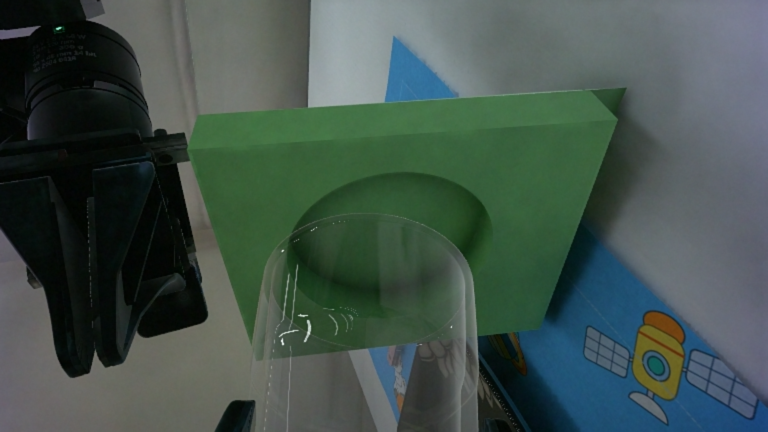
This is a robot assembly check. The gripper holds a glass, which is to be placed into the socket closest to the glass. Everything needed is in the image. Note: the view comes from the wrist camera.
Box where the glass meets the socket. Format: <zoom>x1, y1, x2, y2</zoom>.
<zoom>80, 2, 510, 432</zoom>
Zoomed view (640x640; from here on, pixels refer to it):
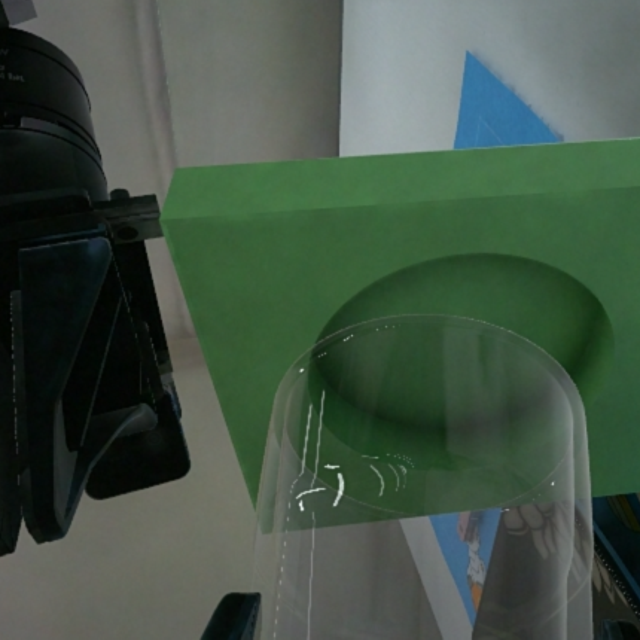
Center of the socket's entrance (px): (464, 377)
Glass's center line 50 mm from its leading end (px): (420, 604)
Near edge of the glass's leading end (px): (407, 311)
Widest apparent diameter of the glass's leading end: 311 px
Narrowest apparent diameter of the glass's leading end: 206 px
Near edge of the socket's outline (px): (447, 255)
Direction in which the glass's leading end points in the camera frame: [0.01, -0.65, 0.76]
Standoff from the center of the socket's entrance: 10.7 mm
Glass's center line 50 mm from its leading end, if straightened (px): (453, 605)
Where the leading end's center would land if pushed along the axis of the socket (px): (425, 400)
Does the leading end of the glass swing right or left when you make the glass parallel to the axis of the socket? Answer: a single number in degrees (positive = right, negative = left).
-8
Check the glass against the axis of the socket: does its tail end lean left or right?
Left
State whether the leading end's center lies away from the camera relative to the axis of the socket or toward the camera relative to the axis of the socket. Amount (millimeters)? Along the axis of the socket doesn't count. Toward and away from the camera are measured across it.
Away, 6.7 mm
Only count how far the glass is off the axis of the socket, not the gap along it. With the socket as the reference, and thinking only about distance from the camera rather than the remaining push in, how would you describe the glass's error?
Further from the camera than the target
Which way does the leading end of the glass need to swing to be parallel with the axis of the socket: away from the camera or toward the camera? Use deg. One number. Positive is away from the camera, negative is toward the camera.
-2
